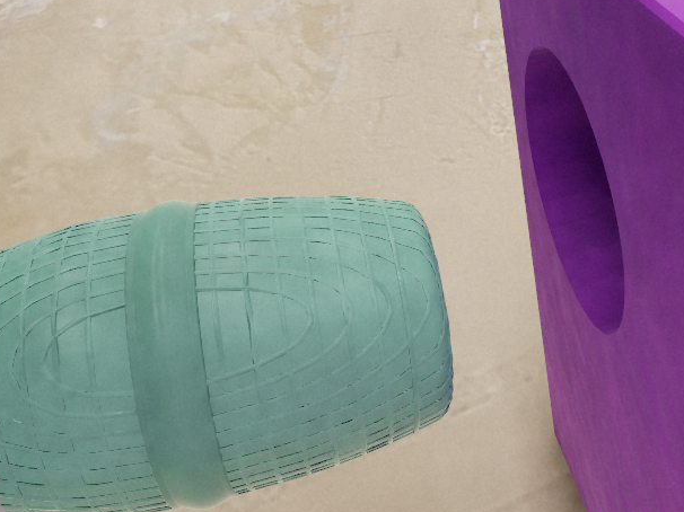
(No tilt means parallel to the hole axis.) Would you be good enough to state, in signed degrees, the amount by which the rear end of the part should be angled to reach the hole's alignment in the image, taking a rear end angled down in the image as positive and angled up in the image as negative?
+5.4°
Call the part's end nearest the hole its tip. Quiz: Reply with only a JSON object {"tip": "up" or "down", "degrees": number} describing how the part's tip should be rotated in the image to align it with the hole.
{"tip": "up", "degrees": 5.4}
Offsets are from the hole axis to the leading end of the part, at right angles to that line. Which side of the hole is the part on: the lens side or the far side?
the far side
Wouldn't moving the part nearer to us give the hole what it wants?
Yes
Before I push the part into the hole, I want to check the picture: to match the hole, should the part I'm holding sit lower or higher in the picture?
higher
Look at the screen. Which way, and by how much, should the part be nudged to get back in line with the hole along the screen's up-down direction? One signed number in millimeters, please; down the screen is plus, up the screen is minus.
-12.6 mm
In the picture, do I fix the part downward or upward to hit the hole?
Fix it upward in the picture.
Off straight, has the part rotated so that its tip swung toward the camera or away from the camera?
Away from the camera
